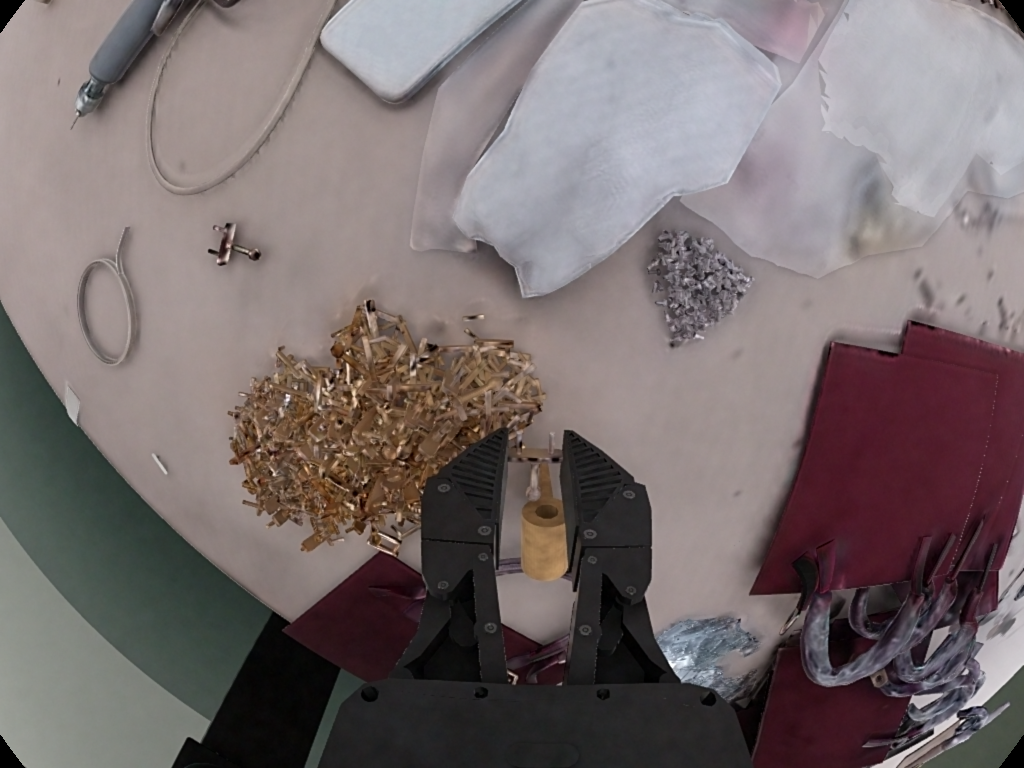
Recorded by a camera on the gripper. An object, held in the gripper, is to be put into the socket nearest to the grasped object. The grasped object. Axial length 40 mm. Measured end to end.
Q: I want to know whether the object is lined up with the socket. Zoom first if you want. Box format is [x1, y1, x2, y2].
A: [480, 440, 580, 540]
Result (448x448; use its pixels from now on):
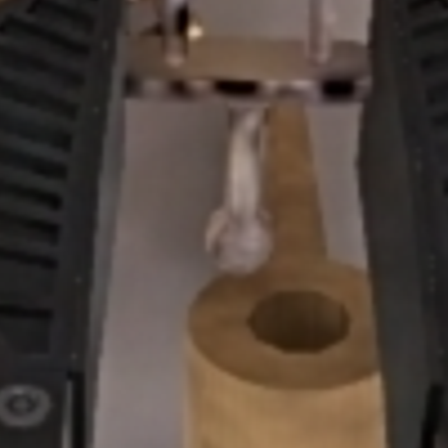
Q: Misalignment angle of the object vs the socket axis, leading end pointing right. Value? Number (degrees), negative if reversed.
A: -0.9
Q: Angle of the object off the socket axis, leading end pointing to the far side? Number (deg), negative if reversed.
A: 5.3
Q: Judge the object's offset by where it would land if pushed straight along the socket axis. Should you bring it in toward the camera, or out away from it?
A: In toward the camera
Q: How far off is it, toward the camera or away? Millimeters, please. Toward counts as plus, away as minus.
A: -7.6 mm
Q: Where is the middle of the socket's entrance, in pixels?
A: [299, 320]
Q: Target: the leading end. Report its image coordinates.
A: [239, 263]
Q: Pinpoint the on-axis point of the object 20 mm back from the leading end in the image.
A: [244, 123]
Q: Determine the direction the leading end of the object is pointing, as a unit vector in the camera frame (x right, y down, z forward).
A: [0.00, 0.90, 0.43]
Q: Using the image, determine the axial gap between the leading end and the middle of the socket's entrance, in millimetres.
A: 2.2
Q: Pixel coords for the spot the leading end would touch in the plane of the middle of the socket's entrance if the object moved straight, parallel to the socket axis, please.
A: [239, 279]
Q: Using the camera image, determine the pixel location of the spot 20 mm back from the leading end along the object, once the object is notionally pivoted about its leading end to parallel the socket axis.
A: [242, 113]
